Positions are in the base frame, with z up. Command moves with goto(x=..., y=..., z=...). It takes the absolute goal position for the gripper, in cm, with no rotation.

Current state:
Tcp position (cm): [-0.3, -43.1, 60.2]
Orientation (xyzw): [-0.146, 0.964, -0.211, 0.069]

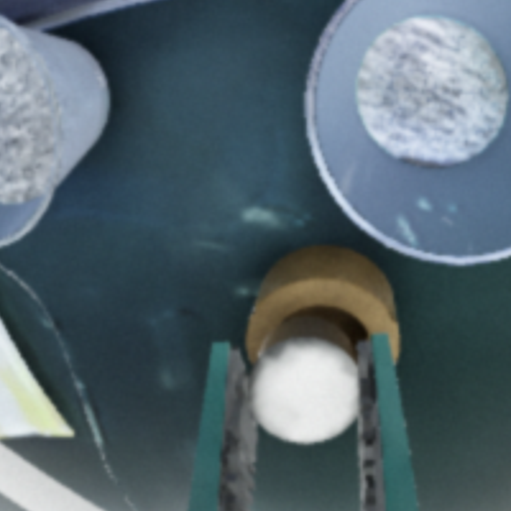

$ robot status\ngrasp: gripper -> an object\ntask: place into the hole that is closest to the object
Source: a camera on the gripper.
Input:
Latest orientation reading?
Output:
[-0.146, 0.964, -0.211, 0.069]
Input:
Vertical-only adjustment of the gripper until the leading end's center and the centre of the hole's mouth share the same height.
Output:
goto(x=-0.3, y=-43.1, z=59.8)
